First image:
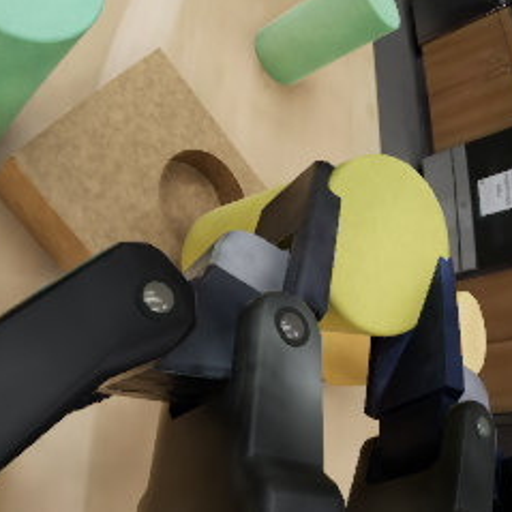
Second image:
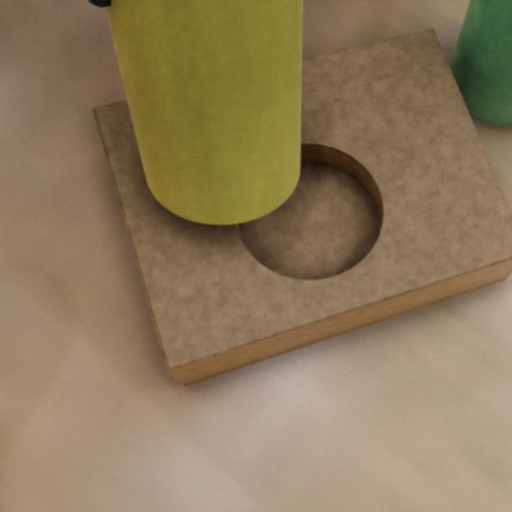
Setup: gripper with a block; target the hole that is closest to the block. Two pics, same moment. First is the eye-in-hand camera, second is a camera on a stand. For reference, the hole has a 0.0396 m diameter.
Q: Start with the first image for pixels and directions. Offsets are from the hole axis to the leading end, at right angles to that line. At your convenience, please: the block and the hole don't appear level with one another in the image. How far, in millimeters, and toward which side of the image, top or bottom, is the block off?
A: Toward the bottom, 22 mm
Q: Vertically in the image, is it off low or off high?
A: Low
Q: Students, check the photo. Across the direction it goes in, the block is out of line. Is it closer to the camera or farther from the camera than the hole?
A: Closer
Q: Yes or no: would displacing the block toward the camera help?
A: No
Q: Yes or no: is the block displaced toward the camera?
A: Yes
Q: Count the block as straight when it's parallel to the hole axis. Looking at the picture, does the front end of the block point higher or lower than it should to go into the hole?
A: higher
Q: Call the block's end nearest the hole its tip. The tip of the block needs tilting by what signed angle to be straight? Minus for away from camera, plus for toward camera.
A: +18°
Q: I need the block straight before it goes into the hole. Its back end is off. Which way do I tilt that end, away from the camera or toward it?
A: Away from the camera.
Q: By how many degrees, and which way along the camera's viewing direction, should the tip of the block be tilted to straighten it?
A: 18° toward the camera
